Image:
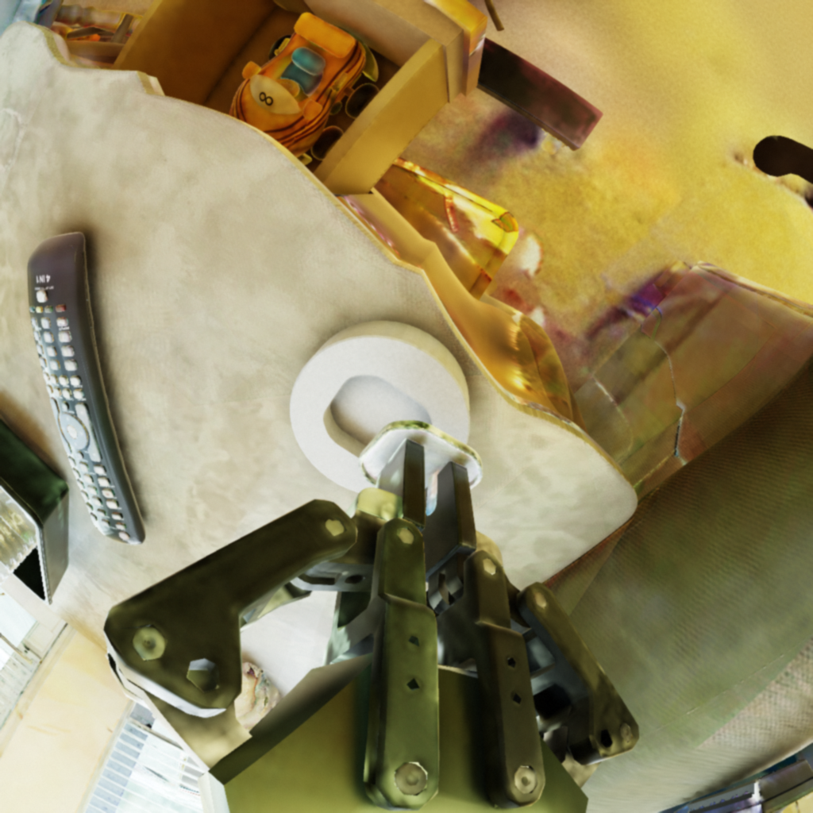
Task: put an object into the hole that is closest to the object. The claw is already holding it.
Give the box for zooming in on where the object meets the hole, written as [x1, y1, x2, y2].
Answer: [230, 230, 550, 550]
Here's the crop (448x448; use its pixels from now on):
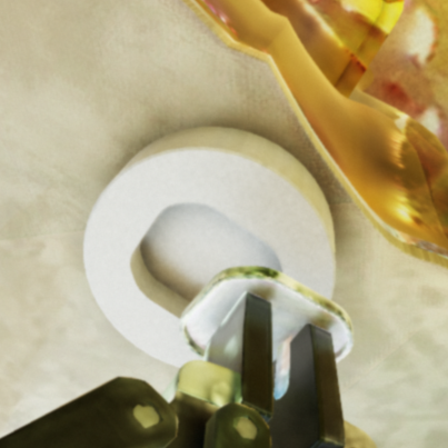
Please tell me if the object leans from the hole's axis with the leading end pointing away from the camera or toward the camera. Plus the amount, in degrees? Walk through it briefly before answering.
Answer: If it were straight, the object would be seen about 34° from end-on
It's seen about 47° from end-on
Its tail end leans 47 - 34 = 13° away from the camera, so its leading end points toward the camera
Answer: toward, 13°
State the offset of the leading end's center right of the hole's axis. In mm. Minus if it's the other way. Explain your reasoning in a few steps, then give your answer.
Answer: Leading end at [266, 327], hole at [205, 272]
Gap along the axis ≈ 28.5 mm
Pushed straight in, it lands at [274, 273]
Its miss has a component of 67.8 px right
Scale that way ≈ 3.38 px/mm
Offset = 67.8 / 3.38 = 20.1 mm
Answer: 20.1
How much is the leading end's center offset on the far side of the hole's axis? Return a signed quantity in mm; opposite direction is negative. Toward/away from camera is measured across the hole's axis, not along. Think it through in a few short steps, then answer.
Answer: Leading end at [266, 327], hole at [205, 272]
Gap along the axis ≈ 28.5 mm
Pushed straight in, it lands at [274, 273]
Its miss has a component of 16.1 px toward the camera
Scale that way ≈ 2.93 px/mm
Offset = 16.1 / 2.93 = 5.5 mm
Answer: -5.5
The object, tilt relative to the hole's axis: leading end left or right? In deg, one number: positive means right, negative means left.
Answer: -3
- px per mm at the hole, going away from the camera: 2.9
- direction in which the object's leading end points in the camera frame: [0.10, -0.63, 0.77]
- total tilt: 13°
